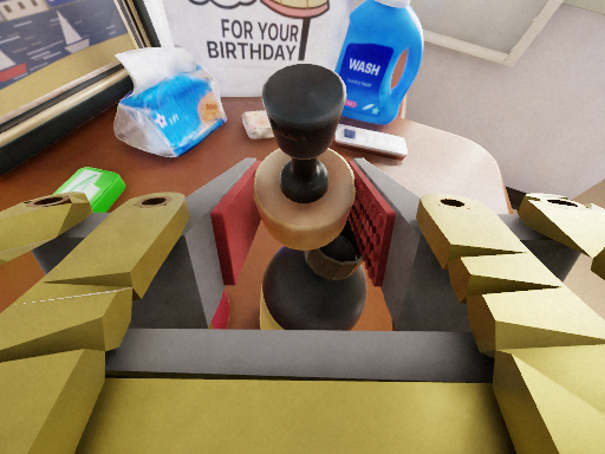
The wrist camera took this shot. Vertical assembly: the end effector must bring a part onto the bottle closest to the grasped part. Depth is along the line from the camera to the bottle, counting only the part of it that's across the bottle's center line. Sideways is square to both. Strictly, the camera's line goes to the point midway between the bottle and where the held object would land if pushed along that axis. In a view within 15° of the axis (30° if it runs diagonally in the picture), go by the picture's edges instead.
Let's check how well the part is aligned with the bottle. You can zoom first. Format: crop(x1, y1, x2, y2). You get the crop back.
crop(110, 0, 480, 370)
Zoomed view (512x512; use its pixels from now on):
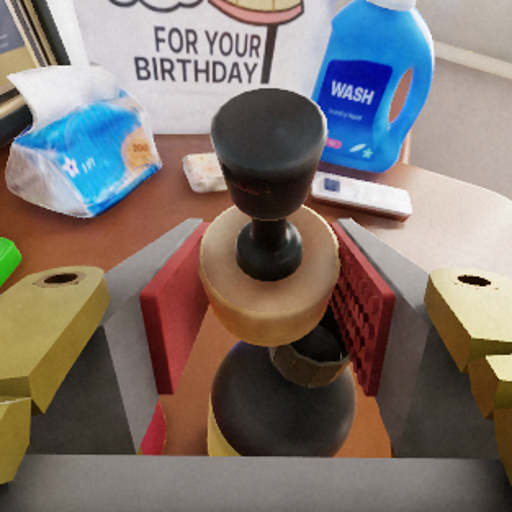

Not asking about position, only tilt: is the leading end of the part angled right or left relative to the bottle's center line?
Right

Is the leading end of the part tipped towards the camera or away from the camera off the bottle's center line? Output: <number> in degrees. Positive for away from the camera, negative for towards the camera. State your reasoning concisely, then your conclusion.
Leading end at (269, 291)
50 mm back along its center line: (268, 163)
If it were straight, that would be at (310, 133)
The difference has a component of 34.3 px towards the camera
At about 2.86 px/mm, that's 34.3 / 2.86 = 12.0 mm
Its back end leans asin(12.0 / 50) = 14° that way, so its leading end points away from the camera
So: 14
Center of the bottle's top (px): (319, 326)
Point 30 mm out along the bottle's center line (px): (349, 270)
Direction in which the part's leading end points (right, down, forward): [0.01, 0.40, 0.92]

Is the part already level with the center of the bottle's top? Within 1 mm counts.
No
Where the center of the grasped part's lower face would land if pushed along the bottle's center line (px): (262, 318)
